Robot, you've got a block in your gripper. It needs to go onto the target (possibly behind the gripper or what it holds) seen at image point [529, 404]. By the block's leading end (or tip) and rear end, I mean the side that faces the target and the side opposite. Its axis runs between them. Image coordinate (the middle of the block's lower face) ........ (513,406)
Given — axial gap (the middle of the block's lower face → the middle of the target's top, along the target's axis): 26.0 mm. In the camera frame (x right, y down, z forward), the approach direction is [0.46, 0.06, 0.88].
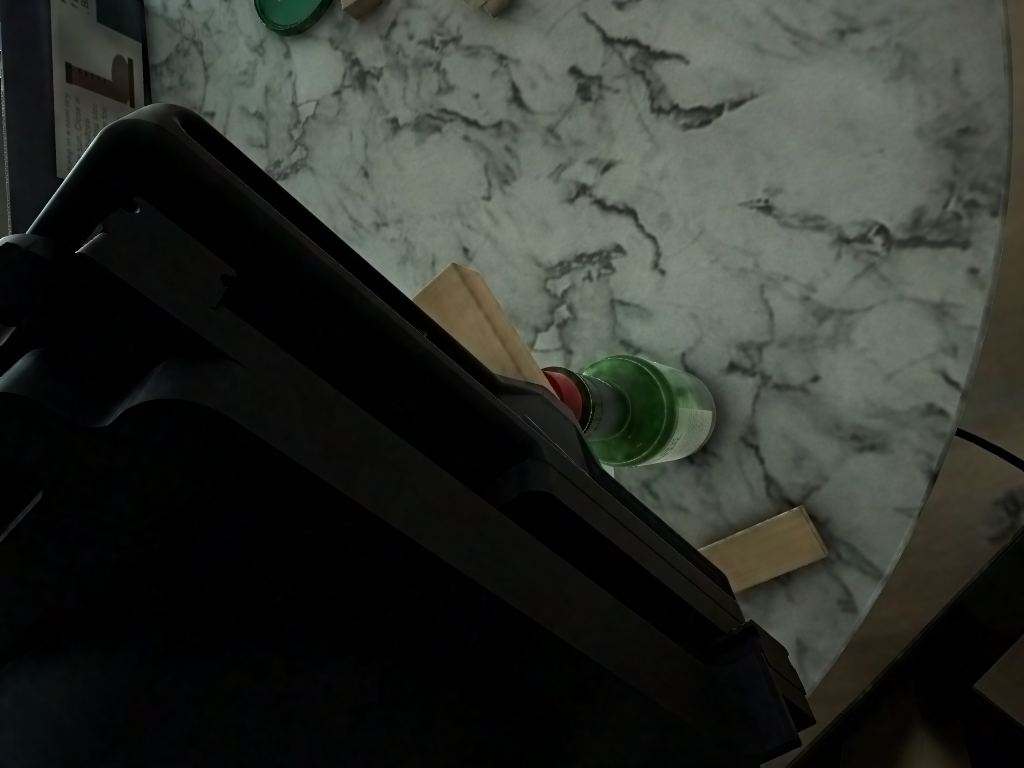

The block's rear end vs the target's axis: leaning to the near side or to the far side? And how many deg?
near side, 1 deg

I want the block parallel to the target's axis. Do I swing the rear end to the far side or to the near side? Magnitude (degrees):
far side, 1 deg

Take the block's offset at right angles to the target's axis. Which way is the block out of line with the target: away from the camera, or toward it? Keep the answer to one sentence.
It is out of line toward the camera.

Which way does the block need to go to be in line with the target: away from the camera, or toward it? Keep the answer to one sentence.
It needs to go away from the camera.
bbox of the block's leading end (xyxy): [418, 271, 625, 550]
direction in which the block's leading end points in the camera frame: [0.45, 0.05, 0.89]
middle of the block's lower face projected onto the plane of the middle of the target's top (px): (552,408)
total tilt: 1 deg
